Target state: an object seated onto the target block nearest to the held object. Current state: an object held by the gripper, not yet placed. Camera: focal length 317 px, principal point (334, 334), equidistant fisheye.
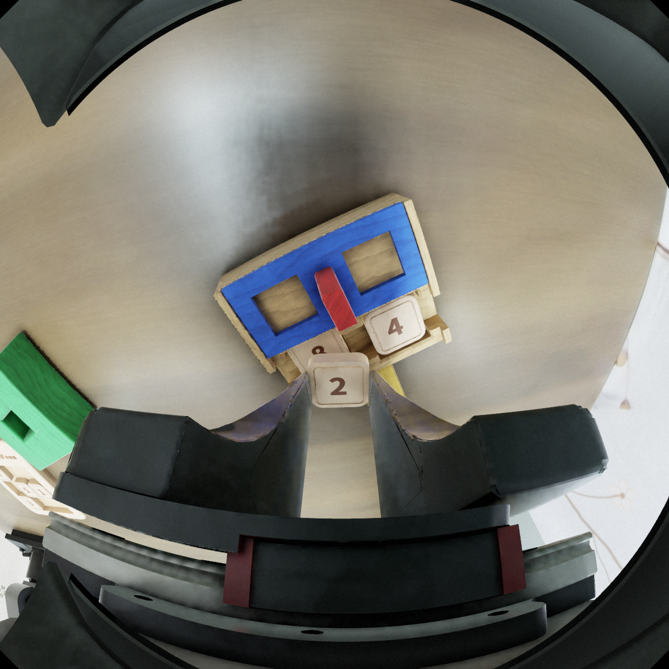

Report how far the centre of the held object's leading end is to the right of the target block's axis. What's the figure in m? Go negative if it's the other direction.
0.0069
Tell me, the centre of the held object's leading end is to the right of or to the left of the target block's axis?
right
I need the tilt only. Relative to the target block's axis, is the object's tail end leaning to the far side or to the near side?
near side
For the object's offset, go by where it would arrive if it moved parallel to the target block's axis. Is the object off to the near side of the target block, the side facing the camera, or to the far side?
far
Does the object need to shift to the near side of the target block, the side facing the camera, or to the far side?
near
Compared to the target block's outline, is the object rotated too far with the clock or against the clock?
with
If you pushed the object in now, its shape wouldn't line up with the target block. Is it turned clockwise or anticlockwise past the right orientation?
It's turned clockwise past it.
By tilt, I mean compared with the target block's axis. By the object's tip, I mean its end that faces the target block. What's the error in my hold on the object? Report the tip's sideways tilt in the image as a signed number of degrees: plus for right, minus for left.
10°
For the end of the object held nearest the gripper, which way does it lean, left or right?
left
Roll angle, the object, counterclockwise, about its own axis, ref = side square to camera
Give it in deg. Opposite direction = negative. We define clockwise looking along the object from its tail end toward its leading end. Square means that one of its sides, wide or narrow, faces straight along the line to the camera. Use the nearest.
3
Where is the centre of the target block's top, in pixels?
(319, 353)
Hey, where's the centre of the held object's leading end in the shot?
(339, 376)
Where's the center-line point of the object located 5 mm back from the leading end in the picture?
(339, 382)
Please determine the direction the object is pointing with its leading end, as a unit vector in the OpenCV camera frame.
[0.02, -0.51, 0.86]
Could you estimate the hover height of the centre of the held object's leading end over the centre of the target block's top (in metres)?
0.0161
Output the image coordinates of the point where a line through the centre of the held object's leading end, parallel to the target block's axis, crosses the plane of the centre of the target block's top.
(333, 357)
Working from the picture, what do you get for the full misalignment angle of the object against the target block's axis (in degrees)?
11
